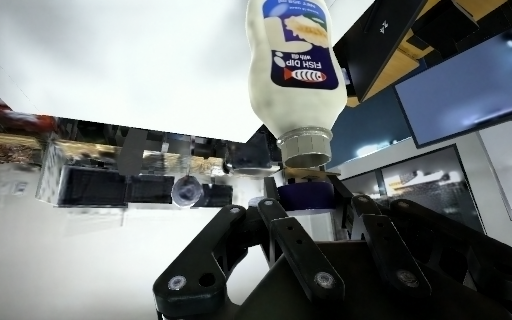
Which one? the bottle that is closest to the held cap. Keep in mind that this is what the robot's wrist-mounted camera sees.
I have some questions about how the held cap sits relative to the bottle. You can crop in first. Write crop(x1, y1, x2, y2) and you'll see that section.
crop(250, 130, 360, 240)
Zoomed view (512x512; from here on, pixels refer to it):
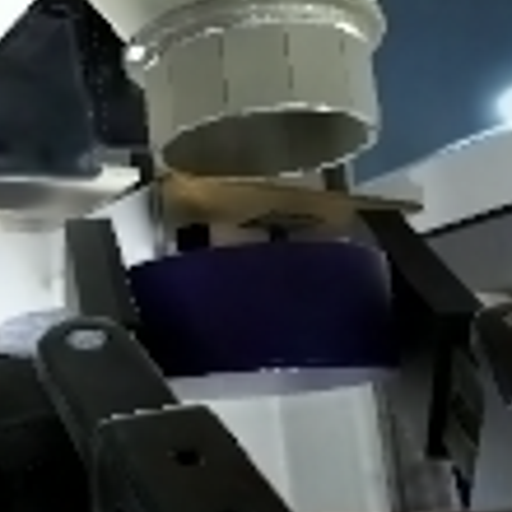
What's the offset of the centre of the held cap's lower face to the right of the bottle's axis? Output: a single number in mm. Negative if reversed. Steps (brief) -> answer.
Leading end at (243, 270), bottle at (264, 147)
Gap along the axis ≈ 19.1 mm
Pushed straight on, it lands at (230, 149)
Its miss has a component of 34.0 px to the left
Scale that way ≈ 6.57 px/mm
Offset = 34.0 / 6.57 = 5.2 mm
Answer: -5.2
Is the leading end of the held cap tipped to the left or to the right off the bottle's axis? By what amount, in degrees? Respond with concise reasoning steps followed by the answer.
Leading end at (243, 270)
10 mm back along its center line: (251, 337)
If it were straight, that would be at (251, 337)
The difference has a component of 0.2 px to the left
At about 6.95 px/mm, that's 0.2 / 6.95 = 0.0 mm
Its back end leans asin(0.0 / 10) = 0° that way
Answer: 0°
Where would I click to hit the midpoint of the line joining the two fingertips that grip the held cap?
(226, 266)
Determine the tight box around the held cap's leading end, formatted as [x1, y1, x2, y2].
[108, 236, 386, 297]
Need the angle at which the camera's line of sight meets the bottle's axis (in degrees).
72°
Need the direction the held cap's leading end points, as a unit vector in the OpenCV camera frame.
[-0.04, -0.94, 0.33]
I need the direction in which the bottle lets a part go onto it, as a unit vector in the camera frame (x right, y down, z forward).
[-0.04, -0.94, 0.34]
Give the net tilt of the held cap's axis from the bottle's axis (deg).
0°
